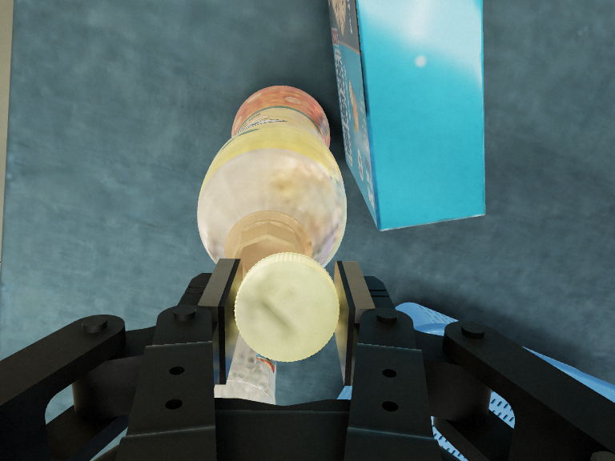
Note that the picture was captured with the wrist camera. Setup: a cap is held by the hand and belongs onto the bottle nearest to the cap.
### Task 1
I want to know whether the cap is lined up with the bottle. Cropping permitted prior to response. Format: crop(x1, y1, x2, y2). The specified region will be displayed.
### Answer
crop(200, 170, 400, 370)
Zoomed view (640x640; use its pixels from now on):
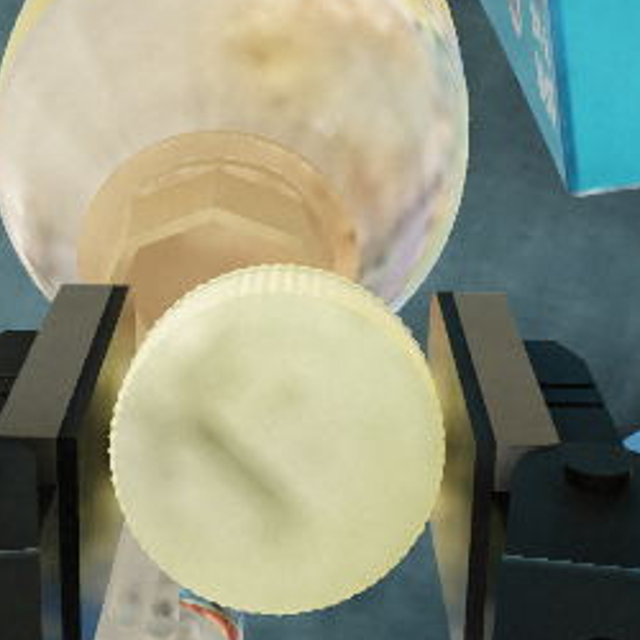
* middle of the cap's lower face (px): (279, 420)
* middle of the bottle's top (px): (215, 315)
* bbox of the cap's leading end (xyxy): [121, 263, 437, 576]
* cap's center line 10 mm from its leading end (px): (280, 444)
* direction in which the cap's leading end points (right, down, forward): [-0.04, -0.07, 1.00]
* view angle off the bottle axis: 28.1°
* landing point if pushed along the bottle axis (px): (278, 330)
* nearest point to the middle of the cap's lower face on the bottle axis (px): (209, 404)
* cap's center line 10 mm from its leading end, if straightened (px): (281, 480)
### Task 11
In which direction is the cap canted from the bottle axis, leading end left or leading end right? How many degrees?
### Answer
right, 1.0°
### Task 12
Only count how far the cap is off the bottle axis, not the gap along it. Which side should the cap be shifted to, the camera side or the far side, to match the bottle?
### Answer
The camera side, 1.7 mm.
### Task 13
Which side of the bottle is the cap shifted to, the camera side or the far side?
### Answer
The far side, 1.7 mm.
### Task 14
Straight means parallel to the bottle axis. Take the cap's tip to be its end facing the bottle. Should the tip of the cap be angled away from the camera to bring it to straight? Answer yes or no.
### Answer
no
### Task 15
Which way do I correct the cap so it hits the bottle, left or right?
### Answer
left
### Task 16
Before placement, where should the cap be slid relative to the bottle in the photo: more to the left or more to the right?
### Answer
It should be slid more to the left.
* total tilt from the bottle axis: 19.9°
